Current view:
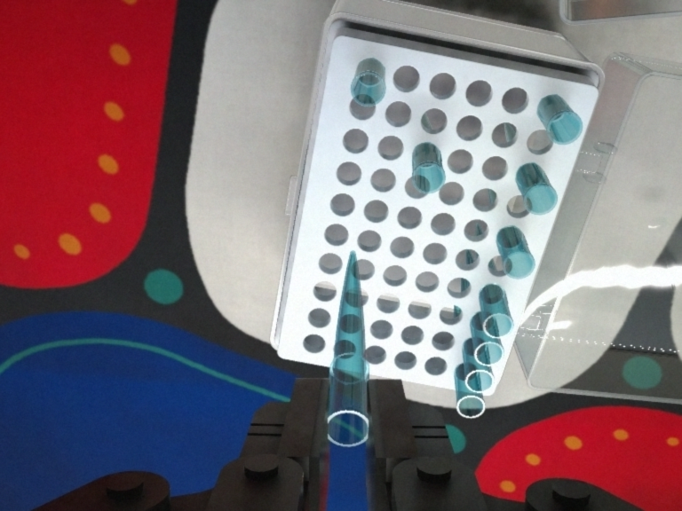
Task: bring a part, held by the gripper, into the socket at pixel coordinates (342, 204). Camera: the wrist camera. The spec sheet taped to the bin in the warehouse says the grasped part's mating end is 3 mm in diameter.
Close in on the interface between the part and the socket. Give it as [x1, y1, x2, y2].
[280, 190, 430, 340]
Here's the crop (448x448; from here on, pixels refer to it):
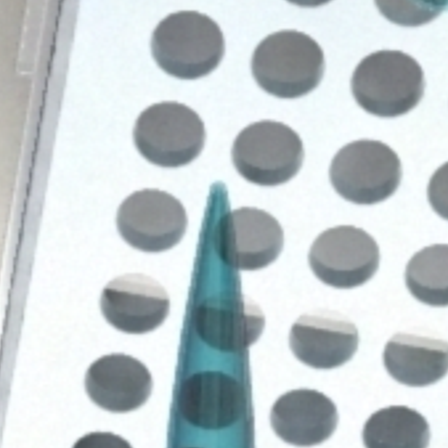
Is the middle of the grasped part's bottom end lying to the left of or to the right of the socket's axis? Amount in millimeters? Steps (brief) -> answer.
Leading end at [218, 188], socket at [187, 45]
Gap along the axis ≈ 32.3 mm
Pushed straight in, it lands at [230, 44]
Its miss has a component of 42.5 px right
Scale that way ≈ 9.69 px/mm
Offset = 42.5 / 9.69 = 4.4 mm
So: right, 4.4 mm
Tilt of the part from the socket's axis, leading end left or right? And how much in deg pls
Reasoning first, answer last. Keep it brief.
Leading end at [218, 188]
30 mm back along its center line: [213, 366]
If it were straight, that would be at [204, 361]
The difference has a component of 9.7 px right
At about 12.6 px/mm, that's 9.7 / 12.6 = 0.8 mm
Its back end leans asin(0.8 / 30) = 2° that way, so its leading end points left
So: left, 2°
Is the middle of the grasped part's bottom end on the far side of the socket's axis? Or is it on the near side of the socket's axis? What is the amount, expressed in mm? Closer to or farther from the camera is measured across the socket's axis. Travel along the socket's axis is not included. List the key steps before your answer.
Leading end at [218, 188], socket at [187, 45]
Gap along the axis ≈ 32.3 mm
Pushed straight in, it lands at [230, 44]
Its miss has a component of 4.7 px to the near side
Scale that way ≈ 8.87 px/mm
Offset = 4.7 / 8.87 = 0.5 mm
So: near side, 0.5 mm
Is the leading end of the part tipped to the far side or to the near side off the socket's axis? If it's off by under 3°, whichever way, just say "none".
none
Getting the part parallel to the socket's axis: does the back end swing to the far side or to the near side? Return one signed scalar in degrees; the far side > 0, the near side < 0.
-1
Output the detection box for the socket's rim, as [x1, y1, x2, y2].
[151, 11, 223, 78]
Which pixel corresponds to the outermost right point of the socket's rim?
[224, 48]
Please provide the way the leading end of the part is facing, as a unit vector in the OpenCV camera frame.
[0.03, -0.47, 0.88]
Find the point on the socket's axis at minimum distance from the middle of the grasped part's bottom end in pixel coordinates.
[170, 188]
